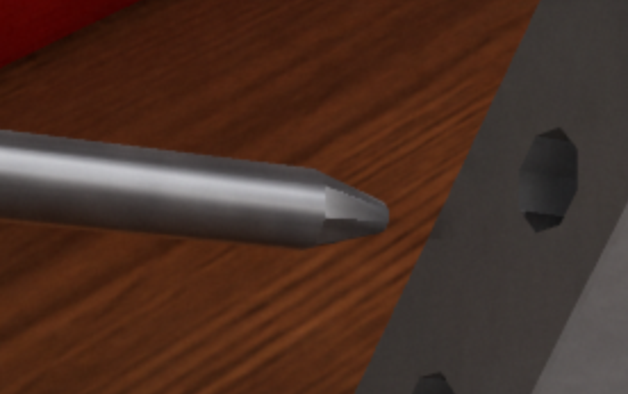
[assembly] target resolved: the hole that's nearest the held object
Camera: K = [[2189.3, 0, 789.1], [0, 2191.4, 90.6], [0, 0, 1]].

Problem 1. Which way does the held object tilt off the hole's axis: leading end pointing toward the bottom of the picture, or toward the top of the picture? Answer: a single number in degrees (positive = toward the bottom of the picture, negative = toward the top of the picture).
-1.5
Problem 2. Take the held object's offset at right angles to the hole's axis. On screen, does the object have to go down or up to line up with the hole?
Up
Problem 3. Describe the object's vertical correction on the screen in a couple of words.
Move it up
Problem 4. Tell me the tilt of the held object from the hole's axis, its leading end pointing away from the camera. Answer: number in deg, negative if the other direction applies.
0.0
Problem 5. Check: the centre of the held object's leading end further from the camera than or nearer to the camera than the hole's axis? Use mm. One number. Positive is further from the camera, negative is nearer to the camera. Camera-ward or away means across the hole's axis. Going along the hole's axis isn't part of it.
5.3
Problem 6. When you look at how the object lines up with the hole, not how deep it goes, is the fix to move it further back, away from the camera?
No
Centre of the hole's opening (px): (548, 179)
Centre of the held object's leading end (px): (383, 218)
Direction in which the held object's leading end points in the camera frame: [0.76, 0.13, 0.64]
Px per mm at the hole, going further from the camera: 6.3
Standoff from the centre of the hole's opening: 12.7 mm
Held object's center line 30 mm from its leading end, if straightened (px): (50, 171)
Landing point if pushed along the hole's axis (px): (506, 235)
